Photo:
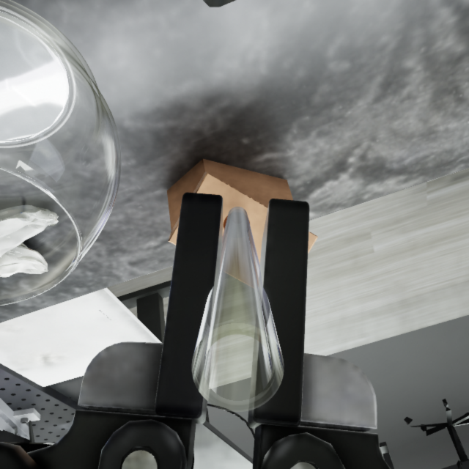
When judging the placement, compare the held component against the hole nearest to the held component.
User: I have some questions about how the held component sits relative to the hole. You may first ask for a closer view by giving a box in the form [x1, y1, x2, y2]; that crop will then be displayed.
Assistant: [190, 180, 290, 280]
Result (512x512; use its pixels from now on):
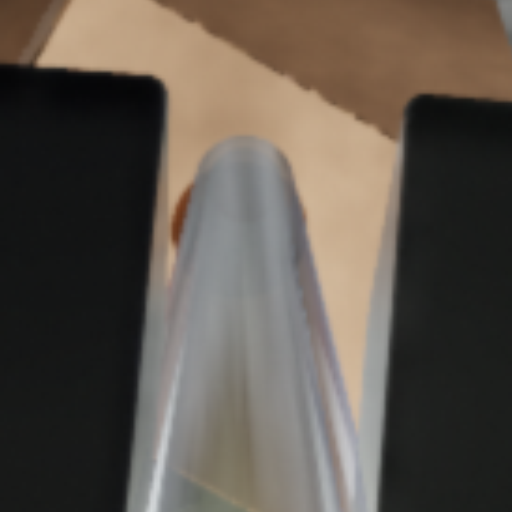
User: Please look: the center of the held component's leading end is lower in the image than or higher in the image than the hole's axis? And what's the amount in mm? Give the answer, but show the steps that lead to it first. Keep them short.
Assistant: Leading end at [244, 185], hole at [239, 230]
Gap along the axis ≈ 0.6 mm
Pushed straight in, it lands at [243, 184]
Its miss has a component of 45.6 px toward the top of the picture
Scale that way ≈ 9.82 px/mm
Offset = 45.6 / 9.82 = 4.6 mm
Answer: higher, 4.6 mm
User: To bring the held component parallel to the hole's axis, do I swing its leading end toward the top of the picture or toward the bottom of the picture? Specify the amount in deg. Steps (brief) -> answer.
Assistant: Leading end at [244, 185]
50 mm back along its center line: [244, 234]
If it were straight, that would be at [297, 246]
The difference has a component of 12.5 px toward the top of the picture
At about 12.1 px/mm, that's 12.5 / 12.1 = 1.0 mm
Its rear end leans asin(1.0 / 50) = 1° that way, so its leading end points toward the bottom of the picture
Answer: up, 1°
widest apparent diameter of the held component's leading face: 101 px
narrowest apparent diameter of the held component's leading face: 99 px
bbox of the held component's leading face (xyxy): [194, 134, 294, 235]
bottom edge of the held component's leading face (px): [244, 235]
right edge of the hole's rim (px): [307, 229]
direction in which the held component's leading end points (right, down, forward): [0.01, -0.12, 0.99]
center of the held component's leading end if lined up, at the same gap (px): [240, 231]
